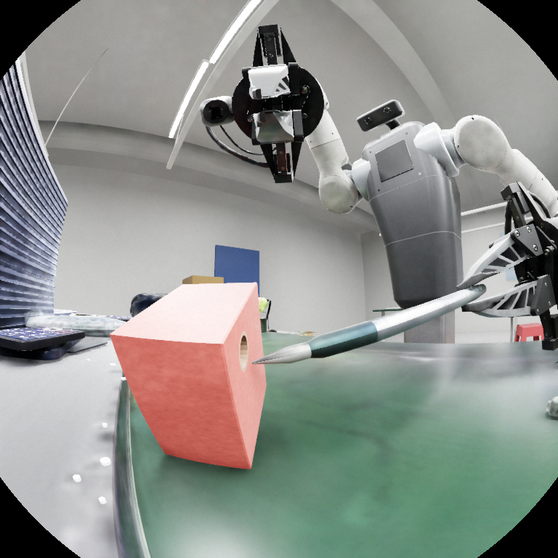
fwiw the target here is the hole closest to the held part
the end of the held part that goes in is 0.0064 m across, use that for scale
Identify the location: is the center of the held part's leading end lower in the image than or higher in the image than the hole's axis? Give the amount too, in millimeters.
4.1 mm lower
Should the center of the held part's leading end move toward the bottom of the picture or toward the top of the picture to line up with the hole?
up
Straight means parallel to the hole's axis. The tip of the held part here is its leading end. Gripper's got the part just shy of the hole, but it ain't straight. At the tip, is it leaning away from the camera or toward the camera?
Toward
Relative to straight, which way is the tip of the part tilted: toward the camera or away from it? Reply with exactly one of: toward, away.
toward
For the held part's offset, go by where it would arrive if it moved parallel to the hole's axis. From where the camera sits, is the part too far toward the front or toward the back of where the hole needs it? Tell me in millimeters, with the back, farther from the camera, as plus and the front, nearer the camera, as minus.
+8.4 mm
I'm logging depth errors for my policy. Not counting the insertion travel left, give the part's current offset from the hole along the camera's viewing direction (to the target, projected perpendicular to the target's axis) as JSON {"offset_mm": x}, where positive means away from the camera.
{"offset_mm": 8.4}
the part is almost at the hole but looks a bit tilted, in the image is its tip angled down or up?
its tip is angled down.
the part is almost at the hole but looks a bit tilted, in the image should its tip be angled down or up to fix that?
its tip should be angled up.
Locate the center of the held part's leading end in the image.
(252, 363)
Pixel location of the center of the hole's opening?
(244, 351)
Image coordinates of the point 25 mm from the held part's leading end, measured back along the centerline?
(313, 348)
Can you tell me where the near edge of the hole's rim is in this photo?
(240, 350)
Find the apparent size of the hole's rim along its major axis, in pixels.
32
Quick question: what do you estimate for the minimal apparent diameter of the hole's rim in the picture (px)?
8
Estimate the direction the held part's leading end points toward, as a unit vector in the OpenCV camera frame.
[-0.94, 0.13, -0.31]
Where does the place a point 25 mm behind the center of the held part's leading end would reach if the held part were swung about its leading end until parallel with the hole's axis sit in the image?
(320, 362)
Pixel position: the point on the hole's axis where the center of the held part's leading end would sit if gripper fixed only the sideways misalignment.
(247, 351)
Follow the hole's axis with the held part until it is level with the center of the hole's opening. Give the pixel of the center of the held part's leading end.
(249, 362)
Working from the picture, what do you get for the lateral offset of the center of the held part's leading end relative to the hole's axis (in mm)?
9.3
